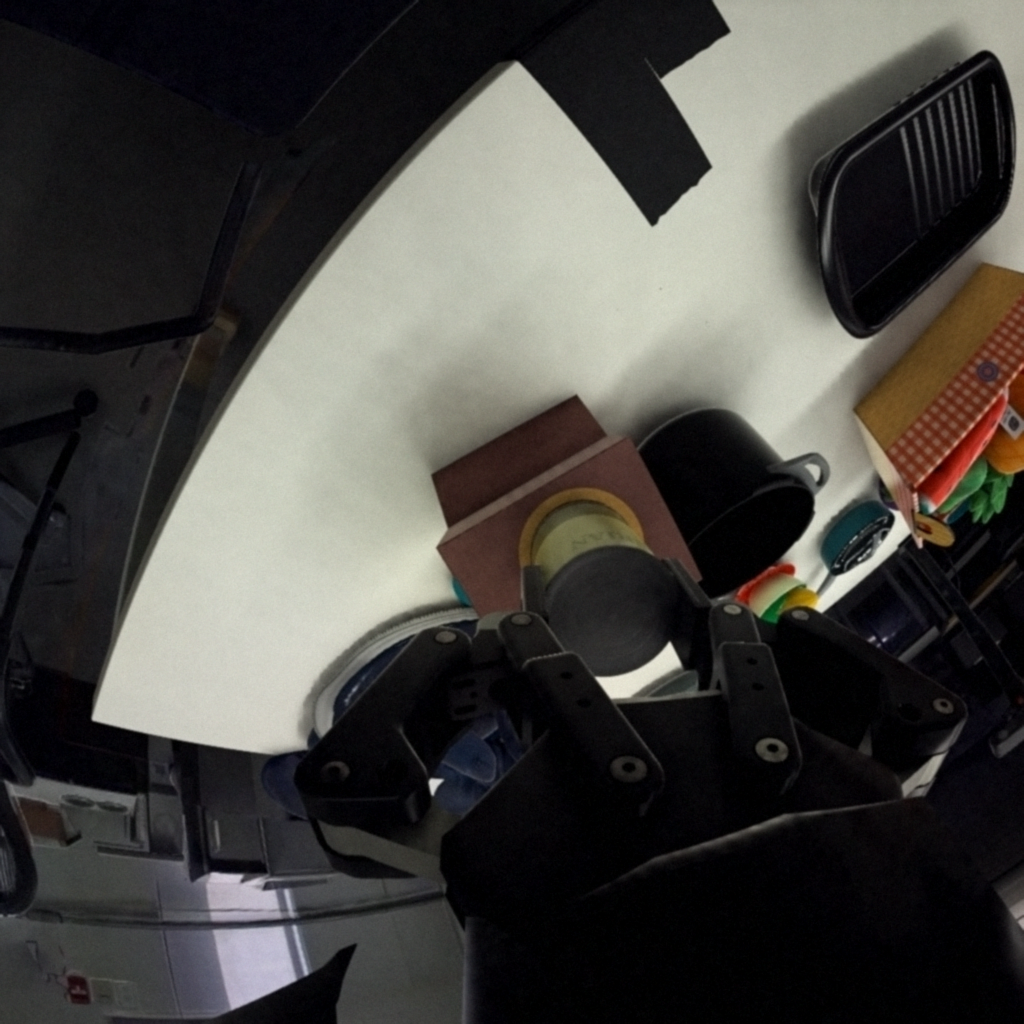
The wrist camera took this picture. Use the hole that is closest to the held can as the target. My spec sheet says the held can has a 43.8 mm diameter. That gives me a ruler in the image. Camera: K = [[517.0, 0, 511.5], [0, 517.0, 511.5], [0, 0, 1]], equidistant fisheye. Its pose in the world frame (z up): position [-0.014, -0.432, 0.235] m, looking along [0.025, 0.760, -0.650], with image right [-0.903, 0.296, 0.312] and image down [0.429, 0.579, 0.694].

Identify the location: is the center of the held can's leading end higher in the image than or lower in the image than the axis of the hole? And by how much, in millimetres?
1.4 mm higher

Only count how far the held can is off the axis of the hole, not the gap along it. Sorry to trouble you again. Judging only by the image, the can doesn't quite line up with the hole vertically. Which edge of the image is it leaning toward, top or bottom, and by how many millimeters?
Top, 1.4 mm

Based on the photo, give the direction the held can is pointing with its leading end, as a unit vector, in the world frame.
[-0.07, 0.60, -0.80]

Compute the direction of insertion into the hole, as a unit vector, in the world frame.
[-0.03, 0.67, -0.75]

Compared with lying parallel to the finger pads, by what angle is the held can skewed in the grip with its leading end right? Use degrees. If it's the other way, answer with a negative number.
0

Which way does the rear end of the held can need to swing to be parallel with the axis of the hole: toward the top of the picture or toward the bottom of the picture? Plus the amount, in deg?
5° up

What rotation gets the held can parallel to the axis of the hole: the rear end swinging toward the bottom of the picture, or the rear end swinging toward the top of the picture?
up
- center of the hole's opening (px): (582, 551)
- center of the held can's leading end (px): (583, 553)
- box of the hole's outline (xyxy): [530, 499, 633, 601]
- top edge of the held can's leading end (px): (585, 501)
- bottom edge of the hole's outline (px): (581, 601)
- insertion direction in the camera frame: [-0.01, -0.14, 0.99]
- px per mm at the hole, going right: 2.3
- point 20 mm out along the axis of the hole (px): (590, 562)
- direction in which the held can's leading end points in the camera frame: [-0.01, -0.23, 0.97]
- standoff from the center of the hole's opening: 9.3 mm
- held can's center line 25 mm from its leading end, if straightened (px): (593, 568)
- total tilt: 5°
